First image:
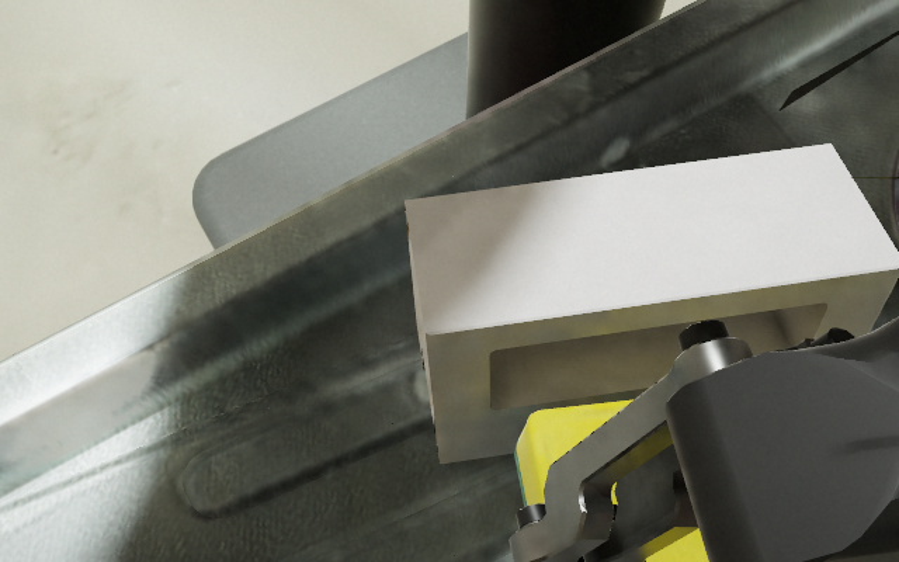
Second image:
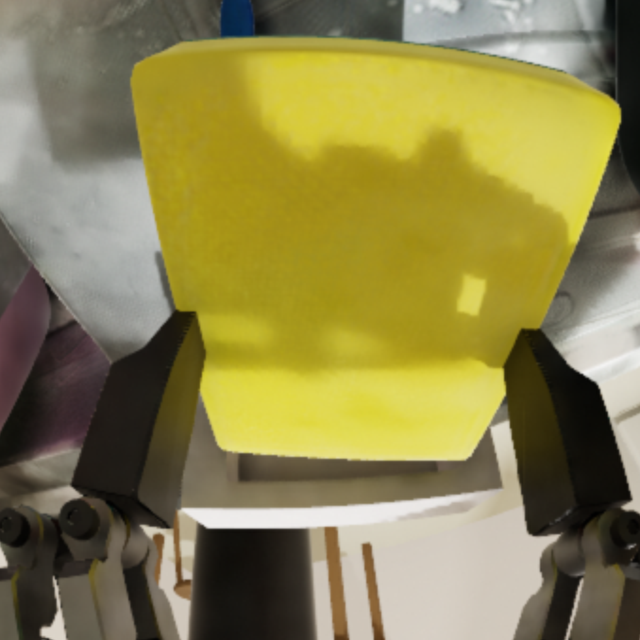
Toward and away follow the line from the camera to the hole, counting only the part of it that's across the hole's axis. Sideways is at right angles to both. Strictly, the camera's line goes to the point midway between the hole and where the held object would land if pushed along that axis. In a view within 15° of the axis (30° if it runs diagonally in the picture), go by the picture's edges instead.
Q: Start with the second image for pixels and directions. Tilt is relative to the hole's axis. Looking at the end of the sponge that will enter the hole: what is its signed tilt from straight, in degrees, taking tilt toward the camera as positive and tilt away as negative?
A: 10.3°
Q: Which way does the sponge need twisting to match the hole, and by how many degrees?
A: Counterclockwise, 6.2°
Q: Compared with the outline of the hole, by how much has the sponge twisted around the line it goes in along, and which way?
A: Clockwise, 6.2°.
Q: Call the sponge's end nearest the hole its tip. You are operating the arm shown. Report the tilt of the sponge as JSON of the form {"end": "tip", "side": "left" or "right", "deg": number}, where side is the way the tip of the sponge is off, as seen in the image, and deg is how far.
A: {"end": "tip", "side": "right", "deg": 3.1}
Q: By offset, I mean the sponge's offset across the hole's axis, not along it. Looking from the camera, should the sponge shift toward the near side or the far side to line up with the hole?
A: Far side
